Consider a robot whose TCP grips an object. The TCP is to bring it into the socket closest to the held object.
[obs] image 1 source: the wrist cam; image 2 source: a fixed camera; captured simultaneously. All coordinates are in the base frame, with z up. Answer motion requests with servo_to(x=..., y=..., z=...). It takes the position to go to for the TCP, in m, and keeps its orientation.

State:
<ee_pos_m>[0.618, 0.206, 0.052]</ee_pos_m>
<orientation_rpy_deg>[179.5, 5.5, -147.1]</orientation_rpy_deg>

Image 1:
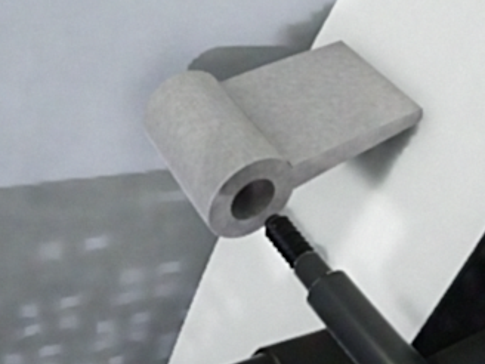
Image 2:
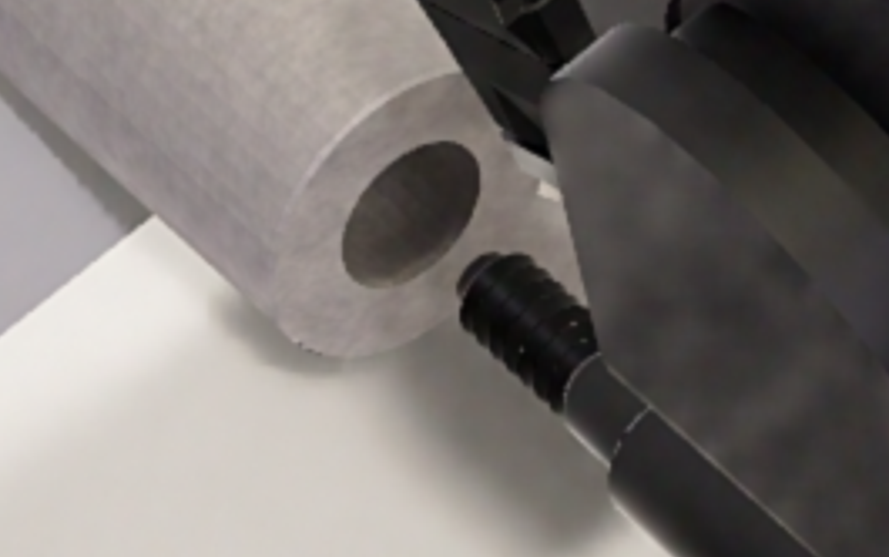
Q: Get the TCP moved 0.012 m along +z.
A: servo_to(x=0.618, y=0.206, z=0.064)
